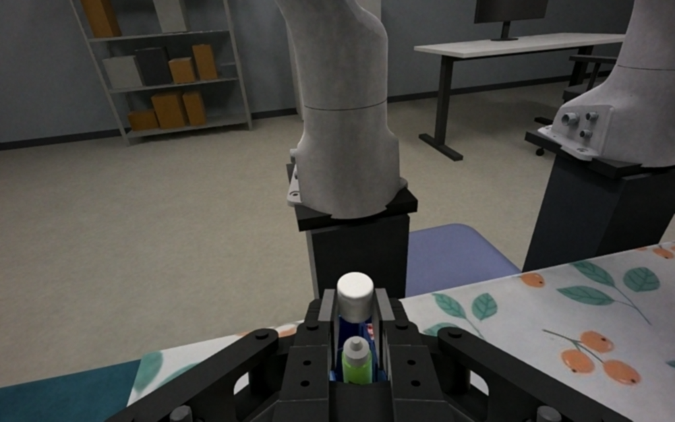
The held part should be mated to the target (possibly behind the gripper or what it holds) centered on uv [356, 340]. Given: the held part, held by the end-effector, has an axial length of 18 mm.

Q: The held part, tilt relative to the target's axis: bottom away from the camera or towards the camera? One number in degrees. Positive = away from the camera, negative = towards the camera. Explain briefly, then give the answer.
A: If it were straight, the held part would be seen about 43° from end-on
It's seen about 42° from end-on
Its rear end leans 43 - 42 = 1° towards the camera, so its bottom points away from the camera
Answer: 1

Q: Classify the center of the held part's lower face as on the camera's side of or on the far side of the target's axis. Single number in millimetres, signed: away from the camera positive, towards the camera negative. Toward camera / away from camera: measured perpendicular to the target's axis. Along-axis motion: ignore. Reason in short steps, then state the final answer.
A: Bottom at x=355, y=309, target at x=356, y=340
Gap along the axis ≈ 29.0 mm
Pushed straight on, it lands at x=357, y=345
Its miss has a component of 5.5 px towards the camera
Scale that way ≈ 1.5 px/mm
Offset = 5.5 / 1.5 = 3.7 mm
Answer: -3.7

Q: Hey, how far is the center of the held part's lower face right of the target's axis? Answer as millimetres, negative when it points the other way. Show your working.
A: Bottom at x=355, y=309, target at x=356, y=340
Gap along the axis ≈ 29.0 mm
Pushed straight on, it lands at x=357, y=345
Its miss has a component of 0.9 px right
Scale that way ≈ 1.75 px/mm
Offset = 0.9 / 1.75 = 0.5 mm
Answer: 0.5

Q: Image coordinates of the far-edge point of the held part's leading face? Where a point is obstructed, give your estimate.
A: x=354, y=296

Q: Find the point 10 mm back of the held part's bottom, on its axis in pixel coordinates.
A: x=355, y=295

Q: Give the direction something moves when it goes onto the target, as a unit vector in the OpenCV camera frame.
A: [0.06, 0.86, 0.51]

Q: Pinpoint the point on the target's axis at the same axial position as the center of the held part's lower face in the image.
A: x=354, y=304
